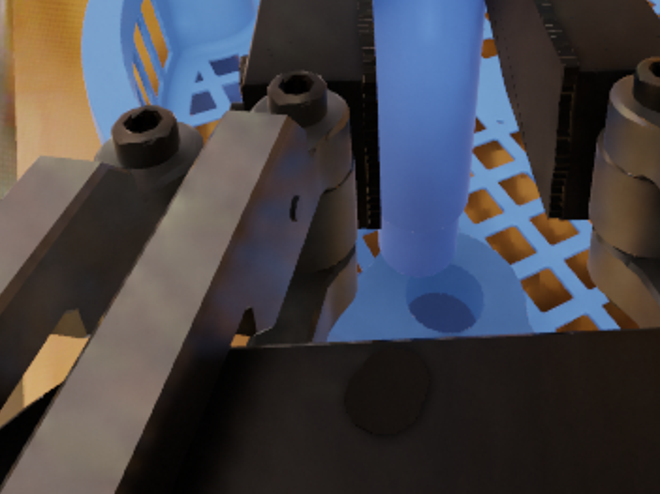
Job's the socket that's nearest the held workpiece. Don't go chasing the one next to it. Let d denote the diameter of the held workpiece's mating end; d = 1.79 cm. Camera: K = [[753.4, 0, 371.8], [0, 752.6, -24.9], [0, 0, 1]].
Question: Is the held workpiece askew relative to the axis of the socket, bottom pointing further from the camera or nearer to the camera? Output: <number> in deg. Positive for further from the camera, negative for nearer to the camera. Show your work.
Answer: If it were straight, the held workpiece would be seen about 39° from end-on
It's seen about 33° from end-on
Its back end leans 39 - 33 = 6° nearer to the camera, so its bottom points further from the camera
Answer: +6
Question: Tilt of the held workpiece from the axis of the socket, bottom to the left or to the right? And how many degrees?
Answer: 3° right
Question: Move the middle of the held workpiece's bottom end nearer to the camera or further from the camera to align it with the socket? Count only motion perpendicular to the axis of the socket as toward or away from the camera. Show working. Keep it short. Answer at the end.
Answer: Bottom at [417, 243], socket at [444, 296]
Gap along the axis ≈ 14.7 mm
Pushed straight in, it lands at [413, 283]
Its miss has a component of 6.4 px further from the camera
Scale that way ≈ 3.64 px/mm
Offset = 6.4 / 3.64 = 1.8 mm
Answer: nearer
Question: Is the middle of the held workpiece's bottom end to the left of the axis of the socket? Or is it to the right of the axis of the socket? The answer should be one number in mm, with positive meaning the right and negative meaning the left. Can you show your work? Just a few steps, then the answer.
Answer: Bottom at [417, 243], socket at [444, 296]
Gap along the axis ≈ 14.7 mm
Pushed straight in, it lands at [413, 283]
Its miss has a component of 32.9 px to the left
Scale that way ≈ 4.21 px/mm
Offset = 32.9 / 4.21 = 7.8 mm
Answer: -7.8
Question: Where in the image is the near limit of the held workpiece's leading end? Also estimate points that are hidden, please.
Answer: [412, 279]
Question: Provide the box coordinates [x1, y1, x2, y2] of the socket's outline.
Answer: [405, 262, 483, 332]
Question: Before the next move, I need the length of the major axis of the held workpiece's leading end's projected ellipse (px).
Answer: 78
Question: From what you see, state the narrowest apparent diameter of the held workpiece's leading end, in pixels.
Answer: 69
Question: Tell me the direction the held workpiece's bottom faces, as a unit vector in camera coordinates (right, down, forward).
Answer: [0.02, 0.79, 0.61]
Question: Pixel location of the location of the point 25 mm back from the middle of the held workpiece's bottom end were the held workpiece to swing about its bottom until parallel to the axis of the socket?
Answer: [426, 167]
